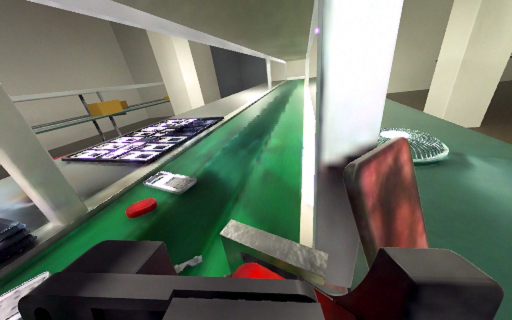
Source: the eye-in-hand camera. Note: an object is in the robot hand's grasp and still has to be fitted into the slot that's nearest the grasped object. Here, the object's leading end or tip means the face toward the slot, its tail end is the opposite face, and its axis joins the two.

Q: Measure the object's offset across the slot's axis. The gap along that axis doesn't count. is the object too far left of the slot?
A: no

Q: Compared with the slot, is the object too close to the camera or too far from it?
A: Too close

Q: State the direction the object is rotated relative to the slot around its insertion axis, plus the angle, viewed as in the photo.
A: clockwise, 8°

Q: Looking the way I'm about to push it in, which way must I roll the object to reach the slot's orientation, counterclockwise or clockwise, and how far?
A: Counterclockwise, 8°.
